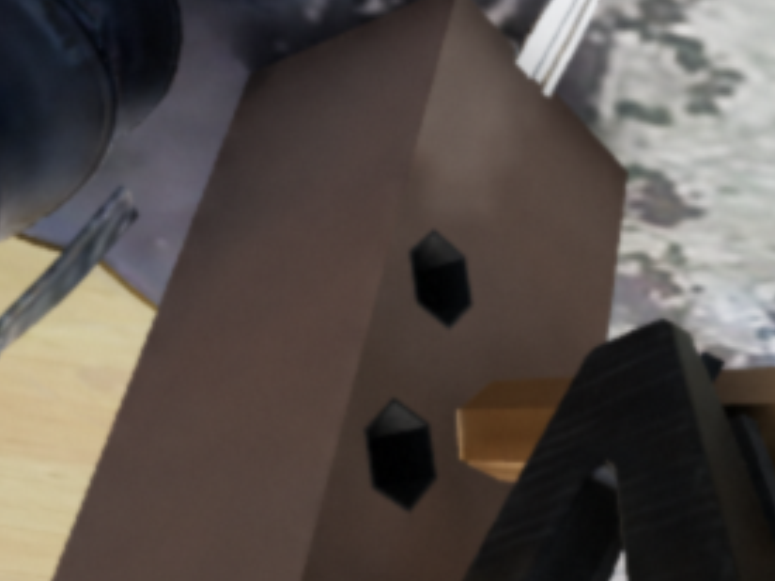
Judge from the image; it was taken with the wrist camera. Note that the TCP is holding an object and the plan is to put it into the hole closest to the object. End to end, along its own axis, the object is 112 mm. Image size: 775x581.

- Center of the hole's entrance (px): x=401, y=454
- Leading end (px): x=488, y=430
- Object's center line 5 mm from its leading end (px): x=513, y=430
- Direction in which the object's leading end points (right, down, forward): [-0.62, 0.16, 0.77]
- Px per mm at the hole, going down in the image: 8.8
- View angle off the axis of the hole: 50 degrees
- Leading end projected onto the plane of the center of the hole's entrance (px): x=427, y=443
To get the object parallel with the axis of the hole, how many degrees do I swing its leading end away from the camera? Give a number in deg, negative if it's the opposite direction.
-21
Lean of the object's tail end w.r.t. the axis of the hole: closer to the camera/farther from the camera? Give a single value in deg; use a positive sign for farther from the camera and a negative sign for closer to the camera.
-21
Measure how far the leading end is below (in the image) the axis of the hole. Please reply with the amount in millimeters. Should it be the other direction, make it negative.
-0.6
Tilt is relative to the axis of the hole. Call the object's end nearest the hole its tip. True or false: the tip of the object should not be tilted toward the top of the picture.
True
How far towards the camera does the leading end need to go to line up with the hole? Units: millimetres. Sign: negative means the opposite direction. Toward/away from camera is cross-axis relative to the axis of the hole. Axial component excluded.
4.9
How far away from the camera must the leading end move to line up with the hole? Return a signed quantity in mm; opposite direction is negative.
-4.9
